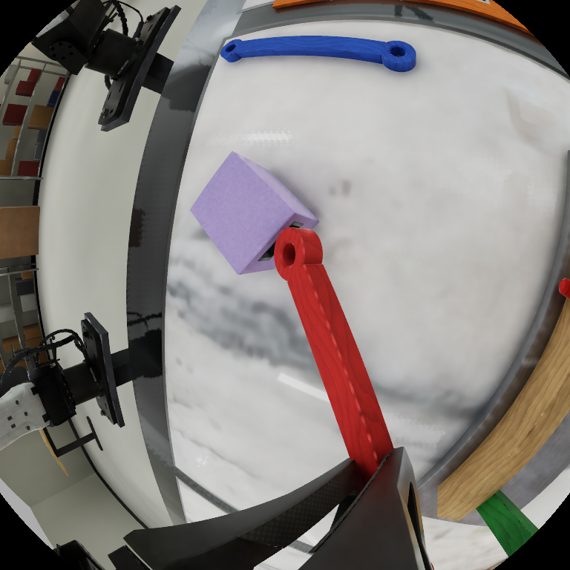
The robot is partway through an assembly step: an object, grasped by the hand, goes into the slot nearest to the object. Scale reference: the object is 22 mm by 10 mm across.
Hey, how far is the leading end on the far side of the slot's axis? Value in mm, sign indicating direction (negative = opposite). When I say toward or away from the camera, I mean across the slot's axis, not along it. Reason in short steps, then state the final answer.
Leading end at [288, 233], slot at [280, 242]
Gap along the axis ≈ 4.1 mm
Pushed straight in, it lands at [282, 227]
Its miss has a component of 9.7 px towards the camera
Scale that way ≈ 0.73 px/mm
Offset = 9.7 / 0.73 = 13.3 mm
Answer: -13.3
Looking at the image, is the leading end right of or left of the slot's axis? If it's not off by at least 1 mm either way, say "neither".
Right
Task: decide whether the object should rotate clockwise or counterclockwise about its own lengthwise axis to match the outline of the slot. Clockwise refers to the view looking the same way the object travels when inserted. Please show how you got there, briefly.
Across its leading end, its midline runs from [278, 233] to [298, 234]
Matched to the slot, that would run from [282, 230] to [295, 237]
So it's rolled about 24° counterclockwise
Answer: Clockwise
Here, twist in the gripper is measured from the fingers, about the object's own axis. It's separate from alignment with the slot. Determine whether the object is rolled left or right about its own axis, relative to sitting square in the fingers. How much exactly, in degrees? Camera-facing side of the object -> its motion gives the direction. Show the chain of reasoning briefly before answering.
Across its leading end, its midline runs from [278, 233] to [298, 234]
Square in the fingers, that would run from [282, 230] to [294, 237]
So it's rolled about 25° left
Answer: 25 deg left
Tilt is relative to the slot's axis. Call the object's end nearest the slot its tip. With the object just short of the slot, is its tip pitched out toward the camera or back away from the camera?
Back away from the camera
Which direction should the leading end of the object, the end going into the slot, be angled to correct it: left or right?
left
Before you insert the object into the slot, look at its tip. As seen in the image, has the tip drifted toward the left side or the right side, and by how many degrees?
The right side, 17 degrees
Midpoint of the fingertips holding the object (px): [381, 464]
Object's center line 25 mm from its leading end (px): [308, 283]
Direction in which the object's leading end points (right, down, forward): [-0.31, -0.87, 0.38]
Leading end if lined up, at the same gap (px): [286, 248]
